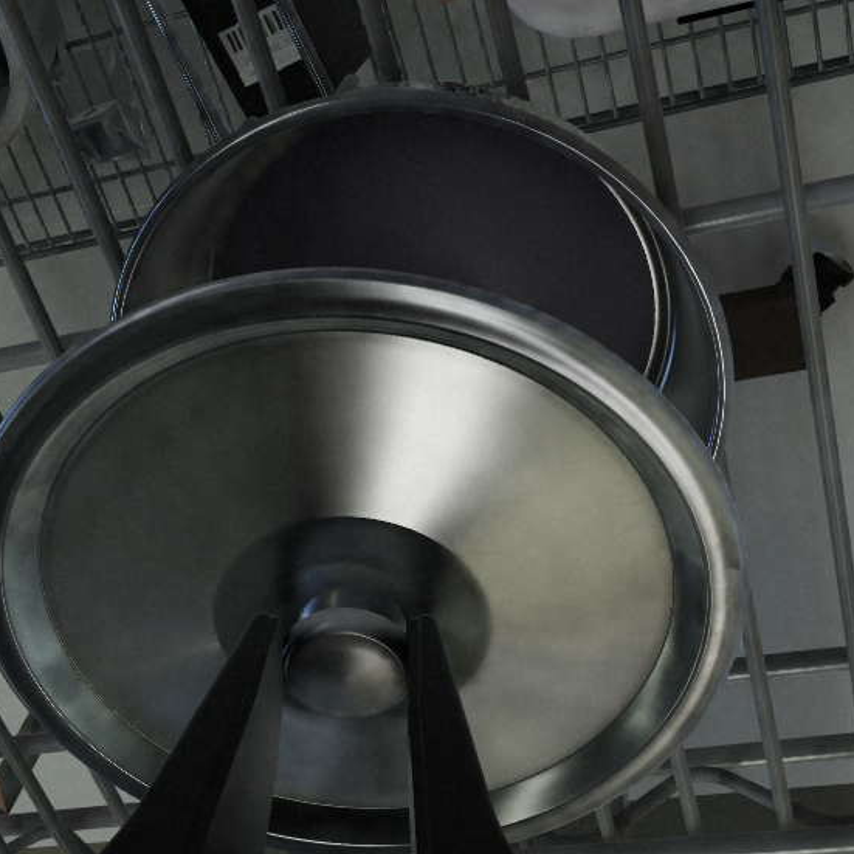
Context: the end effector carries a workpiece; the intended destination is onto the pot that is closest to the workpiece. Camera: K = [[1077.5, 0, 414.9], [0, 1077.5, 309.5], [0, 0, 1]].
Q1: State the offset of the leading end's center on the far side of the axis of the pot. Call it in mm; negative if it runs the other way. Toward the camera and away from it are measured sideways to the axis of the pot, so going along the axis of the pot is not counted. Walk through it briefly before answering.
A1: Leading end at (355, 597), pot at (409, 401)
Gap along the axis ≈ 35.7 mm
Pushed straight on, it lands at (395, 445)
Its miss has a component of 46.2 px away from the camera
Scale that way ≈ 5.29 px/mm
Offset = 46.2 / 5.29 = 8.7 mm
Final answer: 8.7
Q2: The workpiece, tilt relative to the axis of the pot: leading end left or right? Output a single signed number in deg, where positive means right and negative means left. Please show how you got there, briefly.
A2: Leading end at (355, 597)
10 mm back along its center line: (348, 656)
If it were straight, that would be at (340, 653)
The difference has a component of 8.1 px right
At about 8.15 px/mm, that's 8.1 / 8.15 = 1.0 mm
Its tail end leans asin(1.0 / 10) = 6° that way, so its leading end points left
Final answer: -6
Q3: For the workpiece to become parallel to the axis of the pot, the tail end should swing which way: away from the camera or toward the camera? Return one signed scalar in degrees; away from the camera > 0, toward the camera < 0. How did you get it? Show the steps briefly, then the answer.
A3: If it were straight, the workpiece would be seen about 43° from end-on
It's seen about 44° from end-on
Its tail end leans 44 - 43 = 1° away from the camera, so its leading end points toward the camera
Final answer: -1
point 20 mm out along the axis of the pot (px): (390, 476)
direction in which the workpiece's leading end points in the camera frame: [0.04, -0.48, 0.87]
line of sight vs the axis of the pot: 32°
